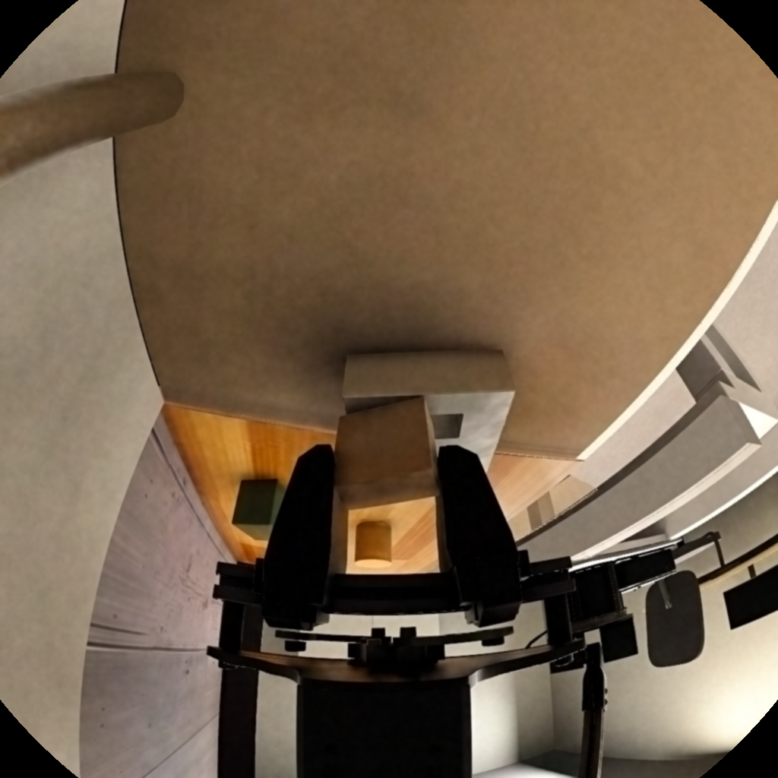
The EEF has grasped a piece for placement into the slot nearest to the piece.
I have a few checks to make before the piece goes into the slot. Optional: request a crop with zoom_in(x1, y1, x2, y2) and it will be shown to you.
zoom_in(250, 320, 540, 610)
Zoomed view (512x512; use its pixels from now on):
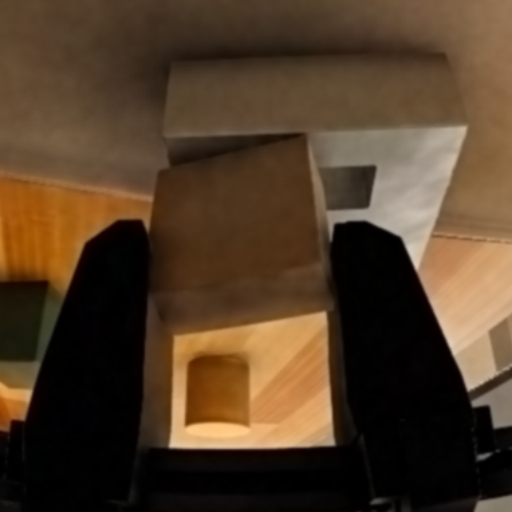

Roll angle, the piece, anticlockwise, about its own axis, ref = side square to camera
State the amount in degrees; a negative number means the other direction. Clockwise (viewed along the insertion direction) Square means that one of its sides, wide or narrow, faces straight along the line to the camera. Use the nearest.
18

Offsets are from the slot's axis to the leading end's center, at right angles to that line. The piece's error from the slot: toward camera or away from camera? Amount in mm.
Toward camera, 7.7 mm.

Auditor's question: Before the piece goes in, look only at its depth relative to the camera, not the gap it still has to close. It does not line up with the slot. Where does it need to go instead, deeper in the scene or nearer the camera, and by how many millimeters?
Deeper in the scene, 7.7 mm

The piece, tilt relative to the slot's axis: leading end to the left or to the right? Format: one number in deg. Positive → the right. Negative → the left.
0

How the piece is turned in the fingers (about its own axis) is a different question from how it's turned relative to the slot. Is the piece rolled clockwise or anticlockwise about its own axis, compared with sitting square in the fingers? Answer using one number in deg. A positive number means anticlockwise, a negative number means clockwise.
15

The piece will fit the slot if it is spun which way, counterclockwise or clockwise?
clockwise

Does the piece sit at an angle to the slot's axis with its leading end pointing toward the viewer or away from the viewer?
Away

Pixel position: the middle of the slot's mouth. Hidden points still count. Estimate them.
[299, 191]

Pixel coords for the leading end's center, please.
[240, 177]

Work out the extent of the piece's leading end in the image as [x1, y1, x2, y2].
[156, 133, 323, 215]

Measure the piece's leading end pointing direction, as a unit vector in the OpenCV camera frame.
[0.00, -0.64, 0.77]

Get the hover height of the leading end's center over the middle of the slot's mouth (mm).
1.8 mm

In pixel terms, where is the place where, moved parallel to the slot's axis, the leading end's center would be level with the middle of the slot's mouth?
[240, 170]

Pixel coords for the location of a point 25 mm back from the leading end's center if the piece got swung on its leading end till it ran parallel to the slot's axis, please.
[240, 294]
